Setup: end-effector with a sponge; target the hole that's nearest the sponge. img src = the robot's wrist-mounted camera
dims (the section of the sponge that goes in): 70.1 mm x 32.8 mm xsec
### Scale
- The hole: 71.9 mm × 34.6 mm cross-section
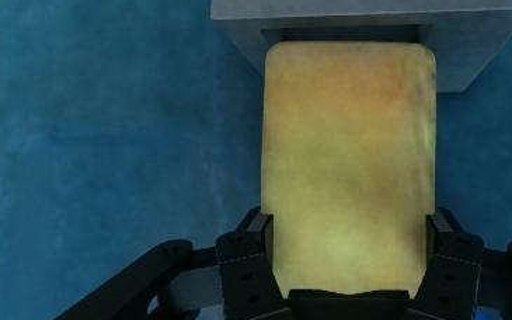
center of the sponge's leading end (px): (349, 54)
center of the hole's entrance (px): (347, 45)
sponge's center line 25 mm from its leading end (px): (349, 108)
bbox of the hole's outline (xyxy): [257, 23, 433, 62]
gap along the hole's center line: 4.4 mm
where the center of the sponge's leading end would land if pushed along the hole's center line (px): (349, 45)
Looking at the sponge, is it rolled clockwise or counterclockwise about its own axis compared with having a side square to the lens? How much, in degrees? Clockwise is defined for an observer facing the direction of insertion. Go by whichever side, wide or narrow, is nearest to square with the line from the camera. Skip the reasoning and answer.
0.2 degrees counterclockwise
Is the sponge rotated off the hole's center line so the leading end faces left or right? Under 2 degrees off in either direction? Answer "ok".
ok
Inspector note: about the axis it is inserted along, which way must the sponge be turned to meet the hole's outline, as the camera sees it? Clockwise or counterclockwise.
counterclockwise
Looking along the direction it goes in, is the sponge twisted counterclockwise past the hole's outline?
No.
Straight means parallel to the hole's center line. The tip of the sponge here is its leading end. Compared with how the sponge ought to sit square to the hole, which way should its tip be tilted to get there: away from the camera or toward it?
Away from the camera
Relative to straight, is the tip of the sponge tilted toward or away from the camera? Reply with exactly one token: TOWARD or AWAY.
TOWARD
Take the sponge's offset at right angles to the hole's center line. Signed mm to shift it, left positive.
1.0 mm
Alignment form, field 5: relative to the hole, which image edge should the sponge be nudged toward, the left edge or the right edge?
Left edge
